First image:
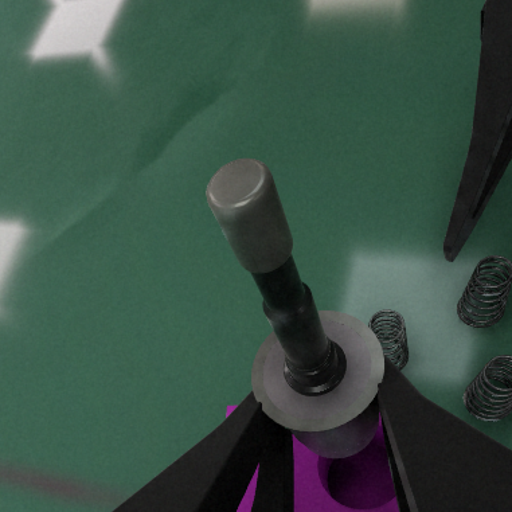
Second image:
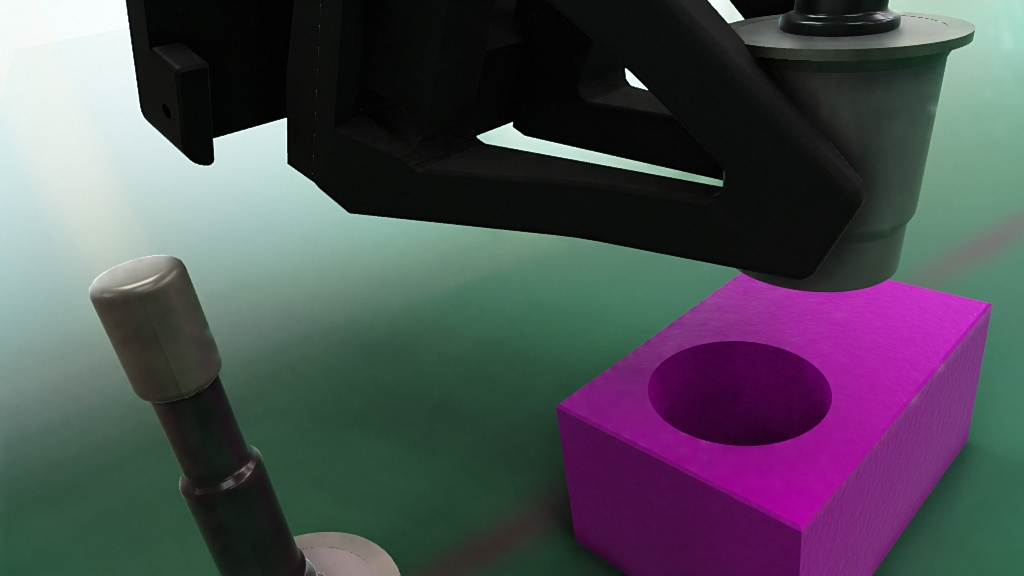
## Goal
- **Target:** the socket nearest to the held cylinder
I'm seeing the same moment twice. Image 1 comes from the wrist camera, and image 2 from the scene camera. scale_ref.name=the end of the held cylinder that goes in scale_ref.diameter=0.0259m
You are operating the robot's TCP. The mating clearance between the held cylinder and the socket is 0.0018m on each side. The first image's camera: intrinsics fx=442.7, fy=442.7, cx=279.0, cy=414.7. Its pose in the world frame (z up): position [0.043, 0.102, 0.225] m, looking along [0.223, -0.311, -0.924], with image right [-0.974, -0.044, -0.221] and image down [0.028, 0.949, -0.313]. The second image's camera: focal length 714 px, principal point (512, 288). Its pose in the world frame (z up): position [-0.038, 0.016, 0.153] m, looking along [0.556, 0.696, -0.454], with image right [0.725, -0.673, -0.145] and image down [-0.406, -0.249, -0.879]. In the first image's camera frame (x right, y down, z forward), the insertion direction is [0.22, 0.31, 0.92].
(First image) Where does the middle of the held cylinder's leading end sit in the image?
(336, 418)
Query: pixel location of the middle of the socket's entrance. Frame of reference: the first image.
(361, 464)
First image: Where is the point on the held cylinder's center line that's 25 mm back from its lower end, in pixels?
(321, 382)
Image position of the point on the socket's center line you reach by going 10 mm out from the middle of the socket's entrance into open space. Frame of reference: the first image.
(359, 458)
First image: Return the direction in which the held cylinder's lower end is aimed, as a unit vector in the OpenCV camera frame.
[0.26, 0.36, 0.89]
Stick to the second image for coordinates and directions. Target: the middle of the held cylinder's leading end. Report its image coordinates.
(807, 255)
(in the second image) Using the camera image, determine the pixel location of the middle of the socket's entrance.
(736, 387)
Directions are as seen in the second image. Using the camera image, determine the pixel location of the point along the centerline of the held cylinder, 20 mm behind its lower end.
(824, 123)
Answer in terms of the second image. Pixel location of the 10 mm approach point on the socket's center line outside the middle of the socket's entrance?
(736, 338)
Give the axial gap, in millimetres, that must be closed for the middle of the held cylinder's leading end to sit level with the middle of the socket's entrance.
24.7 mm
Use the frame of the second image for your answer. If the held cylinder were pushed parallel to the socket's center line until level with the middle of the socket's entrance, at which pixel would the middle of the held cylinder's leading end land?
(801, 388)
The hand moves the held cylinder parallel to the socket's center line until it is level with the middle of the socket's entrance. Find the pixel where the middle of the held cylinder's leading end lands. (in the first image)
(343, 440)
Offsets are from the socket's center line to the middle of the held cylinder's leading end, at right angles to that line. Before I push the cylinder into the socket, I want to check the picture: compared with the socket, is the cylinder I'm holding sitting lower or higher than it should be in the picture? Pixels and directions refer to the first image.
higher
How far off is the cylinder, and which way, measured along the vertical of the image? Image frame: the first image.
8.7 mm toward the top
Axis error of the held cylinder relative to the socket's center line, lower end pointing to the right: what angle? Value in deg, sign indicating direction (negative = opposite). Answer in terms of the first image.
3
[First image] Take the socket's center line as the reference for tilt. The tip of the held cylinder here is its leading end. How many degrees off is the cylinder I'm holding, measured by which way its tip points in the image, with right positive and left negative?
3°
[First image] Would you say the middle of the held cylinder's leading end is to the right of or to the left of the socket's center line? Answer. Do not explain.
Left
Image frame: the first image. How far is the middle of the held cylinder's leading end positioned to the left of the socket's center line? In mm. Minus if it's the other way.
5.5
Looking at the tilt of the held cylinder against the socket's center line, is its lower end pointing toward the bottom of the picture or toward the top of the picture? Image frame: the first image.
Down
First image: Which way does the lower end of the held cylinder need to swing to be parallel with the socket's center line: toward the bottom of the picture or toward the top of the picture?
Up
